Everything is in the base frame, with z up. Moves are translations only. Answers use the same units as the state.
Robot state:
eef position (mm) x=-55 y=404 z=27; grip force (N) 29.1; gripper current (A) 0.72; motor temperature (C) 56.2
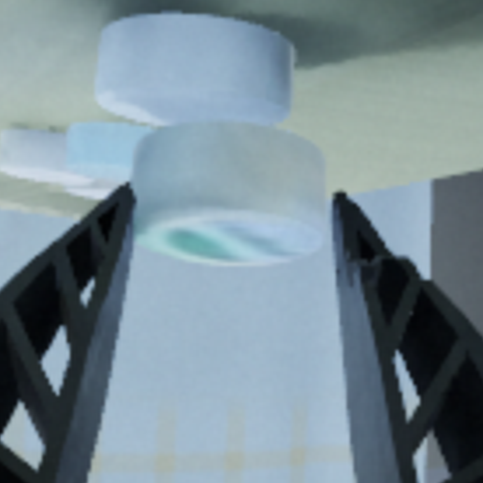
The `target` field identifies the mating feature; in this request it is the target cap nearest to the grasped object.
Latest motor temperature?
56.2 C
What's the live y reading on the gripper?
404 mm
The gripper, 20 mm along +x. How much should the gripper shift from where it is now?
x=20 y=0 z=0
